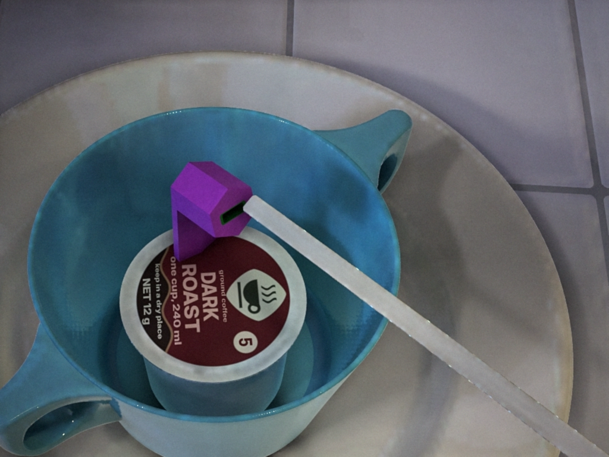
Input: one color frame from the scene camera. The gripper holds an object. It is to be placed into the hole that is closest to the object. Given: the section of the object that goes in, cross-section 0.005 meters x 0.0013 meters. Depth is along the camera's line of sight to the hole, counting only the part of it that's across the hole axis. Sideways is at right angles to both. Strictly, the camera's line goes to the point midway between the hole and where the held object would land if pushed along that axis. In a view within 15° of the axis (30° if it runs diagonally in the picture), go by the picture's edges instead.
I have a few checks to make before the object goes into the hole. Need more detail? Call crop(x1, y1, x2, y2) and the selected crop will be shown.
crop(210, 160, 330, 280)
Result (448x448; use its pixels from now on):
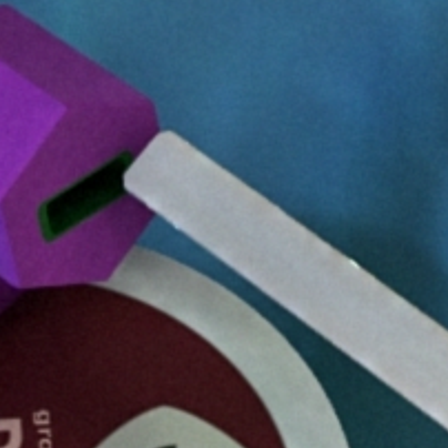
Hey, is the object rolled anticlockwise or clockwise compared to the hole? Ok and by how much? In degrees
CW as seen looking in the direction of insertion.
27° anticlockwise
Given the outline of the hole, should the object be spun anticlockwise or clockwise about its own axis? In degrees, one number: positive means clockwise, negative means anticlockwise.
27
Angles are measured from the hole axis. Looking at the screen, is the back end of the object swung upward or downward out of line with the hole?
downward
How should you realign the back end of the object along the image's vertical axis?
Tilt it up
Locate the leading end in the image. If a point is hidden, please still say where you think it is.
(145, 158)
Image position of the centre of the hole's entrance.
(87, 196)
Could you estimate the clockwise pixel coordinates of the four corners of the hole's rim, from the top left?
(44, 204), (122, 155), (129, 187), (52, 237)
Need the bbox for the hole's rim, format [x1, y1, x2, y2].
[44, 155, 129, 237]
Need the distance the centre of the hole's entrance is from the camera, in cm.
29.0 cm
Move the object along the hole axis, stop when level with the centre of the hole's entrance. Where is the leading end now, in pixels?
(121, 141)
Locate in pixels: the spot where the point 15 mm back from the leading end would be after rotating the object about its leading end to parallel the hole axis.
(291, 257)
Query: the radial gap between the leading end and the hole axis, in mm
4
